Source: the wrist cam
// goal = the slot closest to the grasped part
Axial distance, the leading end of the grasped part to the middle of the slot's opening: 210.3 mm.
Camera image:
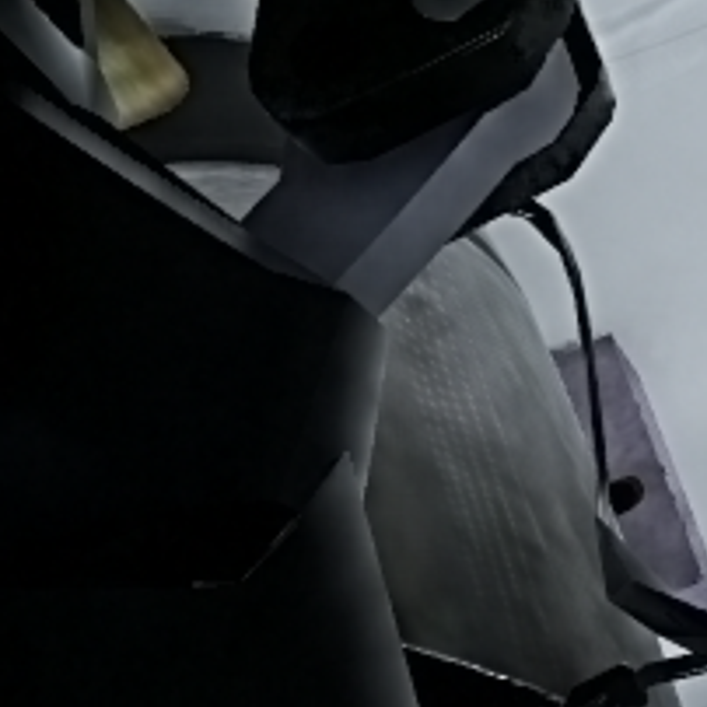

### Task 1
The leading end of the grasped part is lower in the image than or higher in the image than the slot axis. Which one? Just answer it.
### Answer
Higher
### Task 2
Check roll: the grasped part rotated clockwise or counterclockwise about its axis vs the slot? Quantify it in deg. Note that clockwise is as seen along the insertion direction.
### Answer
1° counterclockwise
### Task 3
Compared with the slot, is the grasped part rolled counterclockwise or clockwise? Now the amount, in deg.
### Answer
1° counterclockwise
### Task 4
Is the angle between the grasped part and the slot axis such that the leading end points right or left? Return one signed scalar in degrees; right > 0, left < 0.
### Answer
-4
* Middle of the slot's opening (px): [585, 511]
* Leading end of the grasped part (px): [127, 113]
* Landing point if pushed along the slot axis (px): [508, 501]
